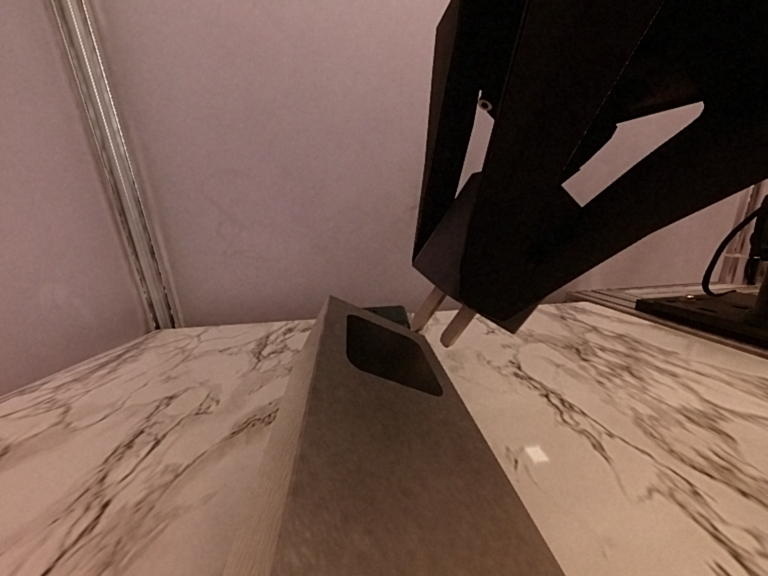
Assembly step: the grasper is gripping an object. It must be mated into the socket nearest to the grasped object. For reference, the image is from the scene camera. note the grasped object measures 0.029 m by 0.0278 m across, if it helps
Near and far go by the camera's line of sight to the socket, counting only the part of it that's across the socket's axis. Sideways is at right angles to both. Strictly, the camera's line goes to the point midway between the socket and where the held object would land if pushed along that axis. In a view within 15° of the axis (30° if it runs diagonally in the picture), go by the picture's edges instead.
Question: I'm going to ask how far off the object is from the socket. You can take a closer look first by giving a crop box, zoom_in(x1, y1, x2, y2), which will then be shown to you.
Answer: zoom_in(310, 210, 600, 500)
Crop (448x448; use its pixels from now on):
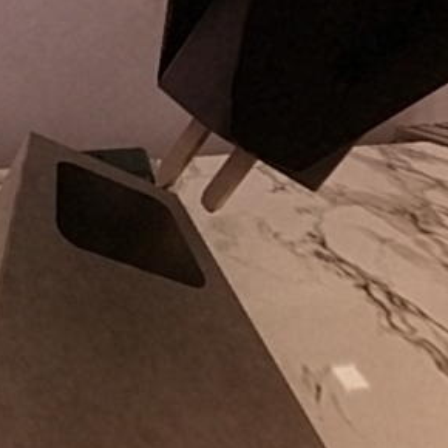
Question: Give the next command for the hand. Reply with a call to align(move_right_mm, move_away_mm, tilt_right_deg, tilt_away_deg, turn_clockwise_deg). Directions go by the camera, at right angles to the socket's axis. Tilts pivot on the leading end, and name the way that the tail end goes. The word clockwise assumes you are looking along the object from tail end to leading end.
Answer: align(-8.0, 0.9, -3, -2, 3)
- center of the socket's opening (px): (125, 216)
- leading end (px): (182, 197)
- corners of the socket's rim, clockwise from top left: (56, 156), (166, 202), (213, 294), (55, 240)
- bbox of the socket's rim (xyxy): [55, 156, 213, 294]
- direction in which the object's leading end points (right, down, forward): [-0.53, 0.82, 0.20]
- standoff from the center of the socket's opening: 12 mm
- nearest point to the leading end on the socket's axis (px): (151, 174)
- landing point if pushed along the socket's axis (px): (154, 239)
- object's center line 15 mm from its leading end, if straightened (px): (222, 136)
